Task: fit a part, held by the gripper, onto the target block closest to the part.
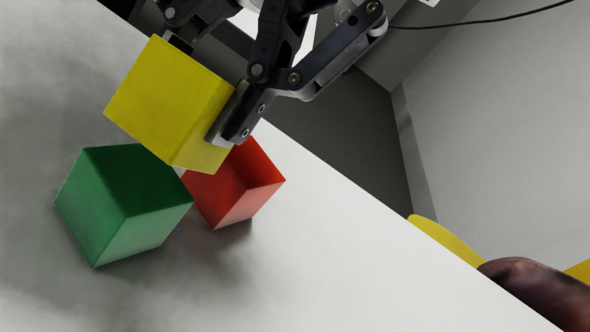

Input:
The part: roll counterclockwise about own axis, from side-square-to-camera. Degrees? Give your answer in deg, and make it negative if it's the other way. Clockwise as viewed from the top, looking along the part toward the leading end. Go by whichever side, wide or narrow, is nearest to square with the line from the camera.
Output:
-32
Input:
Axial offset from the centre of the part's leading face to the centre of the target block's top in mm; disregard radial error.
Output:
24.6 mm
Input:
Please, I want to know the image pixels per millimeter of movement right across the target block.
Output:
1.8
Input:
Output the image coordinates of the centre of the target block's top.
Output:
[142, 175]
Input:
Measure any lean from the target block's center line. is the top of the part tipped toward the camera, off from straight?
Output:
no
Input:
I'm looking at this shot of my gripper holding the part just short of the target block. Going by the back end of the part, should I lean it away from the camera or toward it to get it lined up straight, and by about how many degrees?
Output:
Toward the camera, 26°
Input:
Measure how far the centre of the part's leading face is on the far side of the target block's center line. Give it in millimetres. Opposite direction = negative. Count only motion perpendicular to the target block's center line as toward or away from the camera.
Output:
+0.3
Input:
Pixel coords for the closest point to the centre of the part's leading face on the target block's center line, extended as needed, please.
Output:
[161, 146]
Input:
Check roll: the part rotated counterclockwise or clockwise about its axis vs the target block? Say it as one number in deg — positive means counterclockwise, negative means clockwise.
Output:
+5
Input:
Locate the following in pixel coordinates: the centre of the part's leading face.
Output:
[161, 146]
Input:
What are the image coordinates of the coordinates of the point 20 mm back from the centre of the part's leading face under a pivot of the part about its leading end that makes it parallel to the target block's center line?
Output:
[178, 121]
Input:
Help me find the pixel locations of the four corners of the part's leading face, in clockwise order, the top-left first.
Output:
[101, 113], [156, 131], [214, 175], [168, 165]
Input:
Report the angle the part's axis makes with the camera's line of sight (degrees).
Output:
79°
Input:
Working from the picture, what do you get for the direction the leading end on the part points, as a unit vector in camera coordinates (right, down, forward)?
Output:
[-0.56, 0.83, 0.06]
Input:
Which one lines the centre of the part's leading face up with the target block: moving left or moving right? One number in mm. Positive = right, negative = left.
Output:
-0.1
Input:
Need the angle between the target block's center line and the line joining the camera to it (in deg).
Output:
49°
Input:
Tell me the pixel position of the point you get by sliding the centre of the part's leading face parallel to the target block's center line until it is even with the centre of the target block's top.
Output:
[142, 175]
